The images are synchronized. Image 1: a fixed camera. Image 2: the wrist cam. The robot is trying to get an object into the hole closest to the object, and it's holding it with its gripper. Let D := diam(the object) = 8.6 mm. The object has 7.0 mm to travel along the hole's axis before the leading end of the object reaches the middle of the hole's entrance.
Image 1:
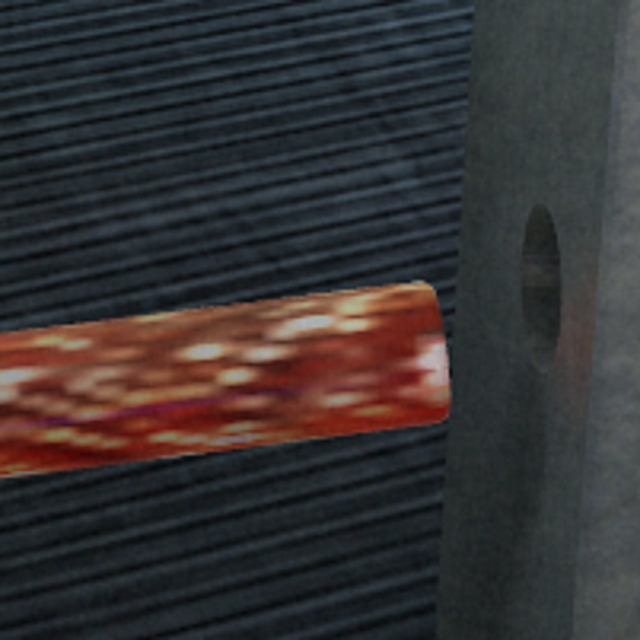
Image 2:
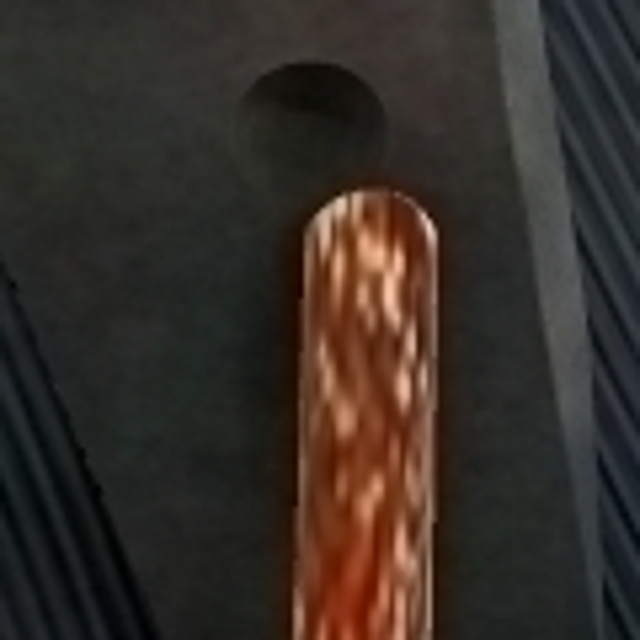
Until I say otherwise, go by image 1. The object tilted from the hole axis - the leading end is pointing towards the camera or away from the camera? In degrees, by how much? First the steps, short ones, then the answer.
If it were straight, the object would be seen about 78° from end-on
It's seen about 84° from end-on
Its rear end leans 84 - 78 = 6° away from the camera, so its leading end points towards the camera
=> Towards, 6 degrees

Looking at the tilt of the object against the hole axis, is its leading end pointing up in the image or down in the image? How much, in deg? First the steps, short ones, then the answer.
Leading end at [438, 351]
10 mm back along its center line: [274, 371]
If it were straight, that would be at [275, 354]
The difference has a component of 17.5 px down in the image
At about 16.73 px/mm, that's 17.5 / 16.73 = 1.0 mm
Its rear end leans asin(1.0 / 10) = 6° that way, so its leading end points up in the image
=> Up, 6 degrees

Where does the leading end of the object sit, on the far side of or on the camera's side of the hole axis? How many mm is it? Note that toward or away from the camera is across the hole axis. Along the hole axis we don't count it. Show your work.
Image 1: leading end at [438, 351], hole at [541, 287]
Image 2: leading end at [370, 237], hole at [308, 135]
Let g be the gap along the axis, d the offset away from image 1's camera, and s the offset downward in image 1
s ≈ 3.7 mm
In image 1 it looks 6.2 mm out along the axis: 0.97 g + 0.24 d = 6.2
In image 2 it looks 4.1 mm across the axis (right is positive): -0.83 d + 0.57 s = 4.1
Solving: g = 7.0 mm, d = -2.4 mm
=> Camera's side, 2.4 mm
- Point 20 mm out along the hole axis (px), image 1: [218, 292]
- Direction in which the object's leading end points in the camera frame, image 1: [0.99, -0.12, 0.10]
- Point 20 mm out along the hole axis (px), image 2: [307, 368]
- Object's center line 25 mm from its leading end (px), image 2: [363, 576]
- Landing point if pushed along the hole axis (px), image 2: [369, 158]
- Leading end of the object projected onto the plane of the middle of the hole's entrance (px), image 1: [551, 348]
